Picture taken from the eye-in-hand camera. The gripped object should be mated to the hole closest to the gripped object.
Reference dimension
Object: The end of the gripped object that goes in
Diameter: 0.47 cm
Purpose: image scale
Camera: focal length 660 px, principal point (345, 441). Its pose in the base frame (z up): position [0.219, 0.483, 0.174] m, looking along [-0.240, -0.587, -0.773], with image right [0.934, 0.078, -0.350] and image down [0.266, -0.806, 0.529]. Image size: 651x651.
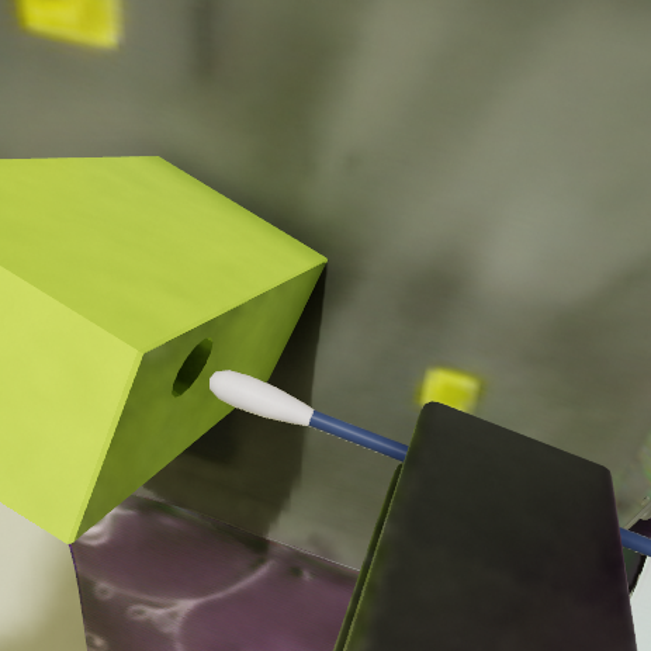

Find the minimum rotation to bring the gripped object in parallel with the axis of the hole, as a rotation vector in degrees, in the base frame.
[-2, -6, -8]
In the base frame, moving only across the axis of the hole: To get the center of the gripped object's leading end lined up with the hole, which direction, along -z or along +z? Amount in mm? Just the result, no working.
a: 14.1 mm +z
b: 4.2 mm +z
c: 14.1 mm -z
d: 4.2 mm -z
d
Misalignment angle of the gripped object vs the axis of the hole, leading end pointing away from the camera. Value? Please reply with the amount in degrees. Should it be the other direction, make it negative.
0.6
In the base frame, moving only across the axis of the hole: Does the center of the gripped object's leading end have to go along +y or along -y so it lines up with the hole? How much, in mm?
-y, 3.3 mm
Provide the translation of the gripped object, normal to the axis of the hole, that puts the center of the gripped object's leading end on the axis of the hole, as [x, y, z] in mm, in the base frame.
[-1.2, -3.3, -4.2]
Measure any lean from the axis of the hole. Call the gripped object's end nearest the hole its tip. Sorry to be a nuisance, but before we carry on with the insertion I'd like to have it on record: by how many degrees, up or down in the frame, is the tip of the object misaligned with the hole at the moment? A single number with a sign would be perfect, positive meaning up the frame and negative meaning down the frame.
-10.6°
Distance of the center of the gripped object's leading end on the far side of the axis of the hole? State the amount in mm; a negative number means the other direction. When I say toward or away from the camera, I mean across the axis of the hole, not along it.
-5.5
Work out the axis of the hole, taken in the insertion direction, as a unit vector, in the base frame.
[-0.94, 0.34, 0.00]
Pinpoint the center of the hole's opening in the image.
(192, 367)
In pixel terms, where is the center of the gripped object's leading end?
(209, 378)
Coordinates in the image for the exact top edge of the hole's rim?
(211, 337)
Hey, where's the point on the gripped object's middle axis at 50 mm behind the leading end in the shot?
(554, 510)
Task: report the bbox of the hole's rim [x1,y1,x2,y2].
[172, 337, 212, 397]
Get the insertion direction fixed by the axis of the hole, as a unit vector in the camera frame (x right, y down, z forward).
[-0.85, -0.52, 0.03]
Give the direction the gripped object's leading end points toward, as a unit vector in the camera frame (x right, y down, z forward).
[-0.93, -0.36, 0.03]
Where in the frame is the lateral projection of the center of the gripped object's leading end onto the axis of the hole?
(218, 383)
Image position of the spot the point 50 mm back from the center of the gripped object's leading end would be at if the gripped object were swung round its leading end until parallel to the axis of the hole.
(523, 572)
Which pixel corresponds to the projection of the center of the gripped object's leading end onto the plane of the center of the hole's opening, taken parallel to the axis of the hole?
(182, 362)
